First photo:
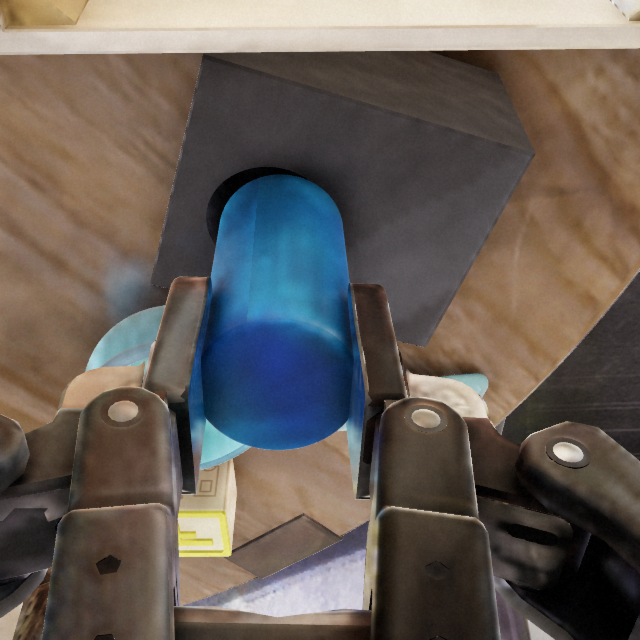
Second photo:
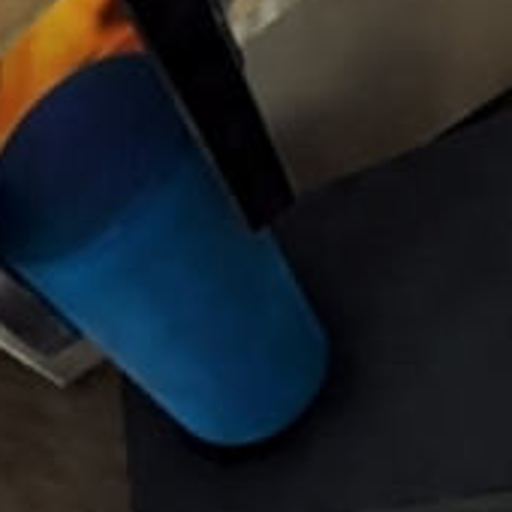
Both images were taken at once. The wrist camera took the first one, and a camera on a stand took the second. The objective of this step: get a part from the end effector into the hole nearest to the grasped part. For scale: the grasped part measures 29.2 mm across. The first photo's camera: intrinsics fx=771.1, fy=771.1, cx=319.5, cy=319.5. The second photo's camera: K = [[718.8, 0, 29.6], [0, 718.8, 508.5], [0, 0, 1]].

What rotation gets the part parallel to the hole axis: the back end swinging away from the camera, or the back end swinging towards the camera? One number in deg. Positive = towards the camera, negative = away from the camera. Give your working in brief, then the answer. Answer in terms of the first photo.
If it were straight, the part would be seen about 35° from end-on
It's seen about 27° from end-on
Its back end leans 35 - 27 = 8° towards the camera, so its leading end points away from the camera
Final answer: -8

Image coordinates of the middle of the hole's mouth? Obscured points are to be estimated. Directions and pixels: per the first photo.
(268, 221)

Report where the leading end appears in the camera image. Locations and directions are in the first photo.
(281, 230)

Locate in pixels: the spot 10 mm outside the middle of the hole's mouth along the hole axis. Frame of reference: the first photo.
(267, 246)

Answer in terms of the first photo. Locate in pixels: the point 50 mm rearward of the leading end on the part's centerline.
(278, 356)

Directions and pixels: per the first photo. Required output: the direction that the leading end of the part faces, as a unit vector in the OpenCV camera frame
[-0.03, -0.56, 0.83]

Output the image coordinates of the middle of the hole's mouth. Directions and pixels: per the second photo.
(235, 386)

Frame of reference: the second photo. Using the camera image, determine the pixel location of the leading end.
(245, 372)

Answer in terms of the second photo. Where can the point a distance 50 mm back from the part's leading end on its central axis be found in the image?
(114, 205)

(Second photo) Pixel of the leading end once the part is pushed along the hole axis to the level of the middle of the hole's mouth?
(250, 378)

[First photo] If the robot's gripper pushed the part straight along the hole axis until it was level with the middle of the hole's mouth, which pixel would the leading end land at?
(281, 222)

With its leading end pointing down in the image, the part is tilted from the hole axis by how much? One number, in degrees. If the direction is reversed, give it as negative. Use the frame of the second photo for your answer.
7
